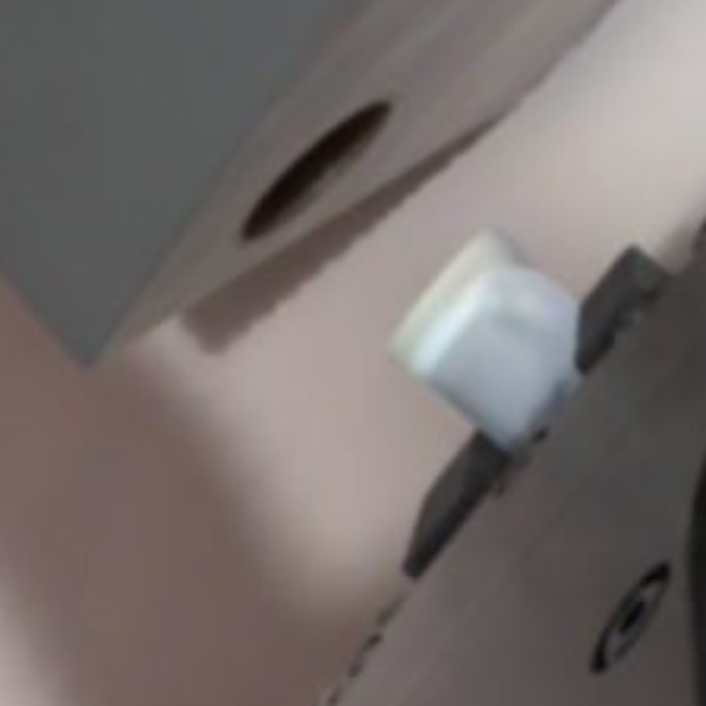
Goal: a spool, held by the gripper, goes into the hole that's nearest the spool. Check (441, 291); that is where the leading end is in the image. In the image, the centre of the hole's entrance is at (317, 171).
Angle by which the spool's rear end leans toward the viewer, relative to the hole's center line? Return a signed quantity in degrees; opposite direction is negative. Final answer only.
+0.4

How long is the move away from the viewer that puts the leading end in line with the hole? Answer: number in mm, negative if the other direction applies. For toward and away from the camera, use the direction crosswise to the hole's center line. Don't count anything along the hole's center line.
-1.5

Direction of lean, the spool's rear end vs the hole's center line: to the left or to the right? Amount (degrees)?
6.2° right

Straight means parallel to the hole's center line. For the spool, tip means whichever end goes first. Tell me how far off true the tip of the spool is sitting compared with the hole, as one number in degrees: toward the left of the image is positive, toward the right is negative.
6.2°
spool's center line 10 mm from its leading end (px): (527, 364)
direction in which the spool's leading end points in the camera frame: [-0.77, -0.61, 0.16]
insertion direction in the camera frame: [-0.70, -0.69, 0.18]
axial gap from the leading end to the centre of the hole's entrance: 15.3 mm
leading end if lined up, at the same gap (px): (434, 295)
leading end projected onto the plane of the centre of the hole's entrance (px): (325, 168)
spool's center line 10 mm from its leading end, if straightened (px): (519, 373)
